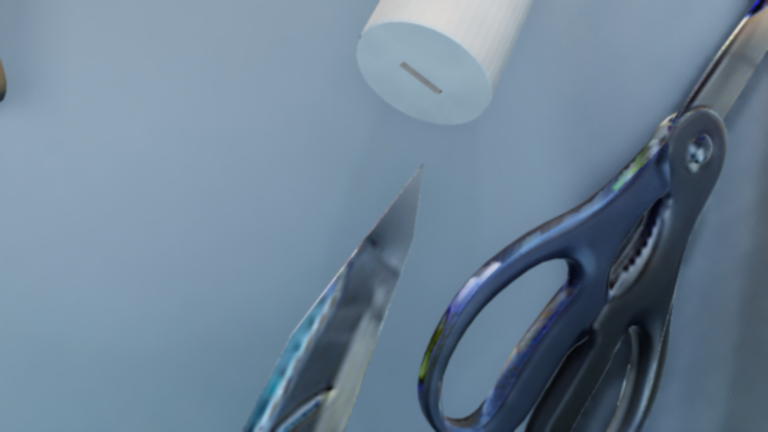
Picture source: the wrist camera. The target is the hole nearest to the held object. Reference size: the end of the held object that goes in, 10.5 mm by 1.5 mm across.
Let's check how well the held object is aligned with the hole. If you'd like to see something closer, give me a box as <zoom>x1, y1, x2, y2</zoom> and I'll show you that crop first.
<zoom>220, 20, 600, 400</zoom>
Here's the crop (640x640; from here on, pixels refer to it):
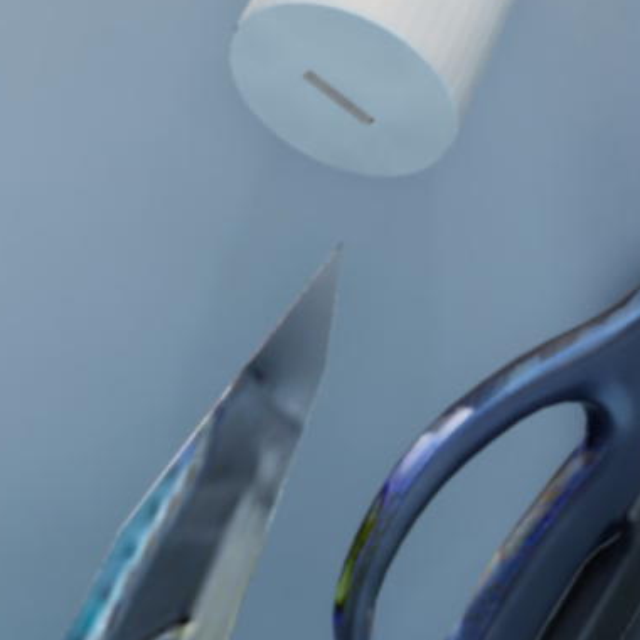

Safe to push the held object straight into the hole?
Not yet. Swing the held object's rear end 4° nearer to the camera, pivoting on its leading end. Twist it 9° clockwise, as seen from its rear end. Shift the held object 8.6 mm to the left and 5.3 mm nearer to the camera. Then push it straight in.

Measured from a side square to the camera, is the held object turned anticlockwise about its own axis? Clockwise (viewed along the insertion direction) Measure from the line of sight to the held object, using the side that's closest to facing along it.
no
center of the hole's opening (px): [338, 98]
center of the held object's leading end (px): [342, 241]
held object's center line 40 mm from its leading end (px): [216, 525]
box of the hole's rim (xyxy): [301, 69, 375, 126]
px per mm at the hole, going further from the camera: 4.6
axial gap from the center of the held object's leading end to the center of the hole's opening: 16.1 mm
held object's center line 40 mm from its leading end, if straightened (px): [212, 521]
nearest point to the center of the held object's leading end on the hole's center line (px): [290, 194]
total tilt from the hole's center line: 5°
